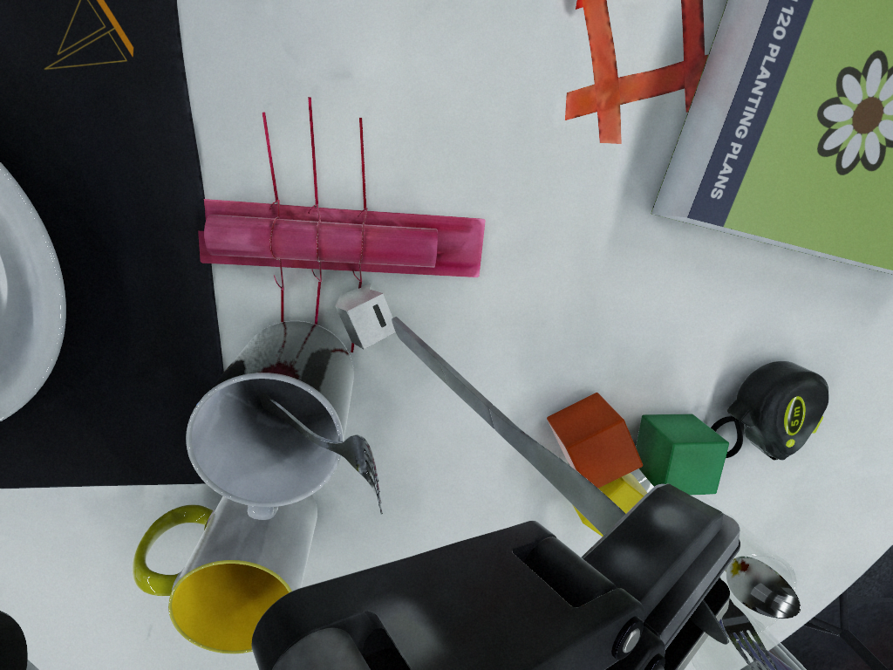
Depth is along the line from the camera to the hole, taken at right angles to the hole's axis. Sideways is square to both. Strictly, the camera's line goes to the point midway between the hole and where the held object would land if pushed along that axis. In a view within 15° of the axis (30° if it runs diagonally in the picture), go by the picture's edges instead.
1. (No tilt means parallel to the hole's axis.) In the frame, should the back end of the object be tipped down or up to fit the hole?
up

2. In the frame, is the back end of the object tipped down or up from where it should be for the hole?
down

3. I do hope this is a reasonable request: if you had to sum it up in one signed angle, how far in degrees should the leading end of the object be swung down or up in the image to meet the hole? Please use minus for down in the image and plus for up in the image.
-9°

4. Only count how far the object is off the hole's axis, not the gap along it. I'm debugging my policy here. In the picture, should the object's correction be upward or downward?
Upward

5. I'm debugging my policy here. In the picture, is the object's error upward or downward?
Downward
